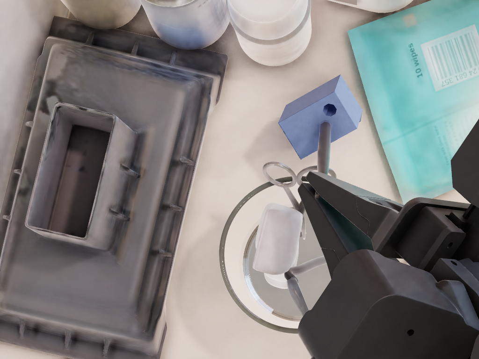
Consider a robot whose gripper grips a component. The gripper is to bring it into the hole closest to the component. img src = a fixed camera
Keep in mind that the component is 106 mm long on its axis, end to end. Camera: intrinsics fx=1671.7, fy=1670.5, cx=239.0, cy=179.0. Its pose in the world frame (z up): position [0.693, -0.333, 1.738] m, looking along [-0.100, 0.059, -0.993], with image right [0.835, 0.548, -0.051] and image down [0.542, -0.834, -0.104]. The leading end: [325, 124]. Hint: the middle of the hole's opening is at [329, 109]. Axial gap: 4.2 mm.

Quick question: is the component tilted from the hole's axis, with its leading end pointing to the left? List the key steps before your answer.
Leading end at [325, 124]
50 mm back along its center line: [322, 156]
If it were straight, that would be at [315, 152]
The difference has a component of 7.6 px to the right
At about 2.08 px/mm, that's 7.6 / 2.08 = 3.7 mm
Its rear end leans asin(3.7 / 50) = 4° that way, so its leading end points to the left
Answer: yes
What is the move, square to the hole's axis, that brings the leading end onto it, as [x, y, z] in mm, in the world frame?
[-1.8, 6.1, 2.8]
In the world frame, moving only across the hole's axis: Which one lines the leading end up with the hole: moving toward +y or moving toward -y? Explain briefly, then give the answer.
Move to the right ≈ -0.4 mm, along [0.97, 0.24, -0.05]
Move away from the viewer ≈ -6.9 mm, along [0.20, -0.89, -0.41]
y: -0.4 × 0.24 + -6.9 × -0.89 = 6.0 mm
Answer: +y
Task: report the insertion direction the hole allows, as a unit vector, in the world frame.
[-0.14, 0.38, -0.91]
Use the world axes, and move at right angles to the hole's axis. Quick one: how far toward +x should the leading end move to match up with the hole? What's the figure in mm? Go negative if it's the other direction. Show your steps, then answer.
Move to the right ≈ -0.4 mm, along [0.97, 0.24, -0.05]
Move away from the viewer ≈ -6.9 mm, along [0.20, -0.89, -0.41]
x: -0.4 × 0.97 + -6.9 × 0.2 = -1.8 mm
Answer: -1.8
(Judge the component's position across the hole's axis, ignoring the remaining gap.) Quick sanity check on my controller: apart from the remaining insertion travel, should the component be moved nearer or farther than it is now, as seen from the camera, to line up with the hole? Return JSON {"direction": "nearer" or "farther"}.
{"direction": "nearer"}
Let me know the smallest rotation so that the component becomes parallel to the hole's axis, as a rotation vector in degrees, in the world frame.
[0, -4, -2]
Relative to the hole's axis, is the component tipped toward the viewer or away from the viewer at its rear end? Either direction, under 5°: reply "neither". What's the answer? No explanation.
neither
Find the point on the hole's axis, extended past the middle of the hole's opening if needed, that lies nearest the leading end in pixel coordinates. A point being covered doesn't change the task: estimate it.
[329, 112]
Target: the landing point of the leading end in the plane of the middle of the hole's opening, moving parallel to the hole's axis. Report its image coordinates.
[326, 122]
